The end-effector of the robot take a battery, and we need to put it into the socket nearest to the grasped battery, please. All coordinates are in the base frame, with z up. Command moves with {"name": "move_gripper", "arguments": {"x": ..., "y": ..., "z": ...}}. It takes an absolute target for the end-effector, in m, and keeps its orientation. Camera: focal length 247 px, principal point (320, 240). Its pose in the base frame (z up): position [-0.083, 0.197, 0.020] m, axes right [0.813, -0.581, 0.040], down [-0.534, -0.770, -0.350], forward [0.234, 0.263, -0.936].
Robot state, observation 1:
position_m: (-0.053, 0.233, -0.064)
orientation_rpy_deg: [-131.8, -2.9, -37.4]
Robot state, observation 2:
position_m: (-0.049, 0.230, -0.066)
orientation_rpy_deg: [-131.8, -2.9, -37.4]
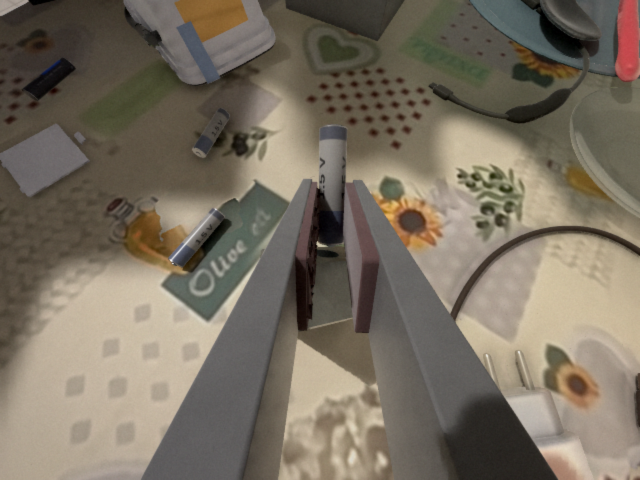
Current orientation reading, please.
[-131.8, -2.9, -37.4]
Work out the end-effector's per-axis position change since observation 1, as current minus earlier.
(0.004, -0.003, -0.002)
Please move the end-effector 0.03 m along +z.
{"name": "move_gripper", "arguments": {"x": -0.049, "y": 0.230, "z": -0.036}}
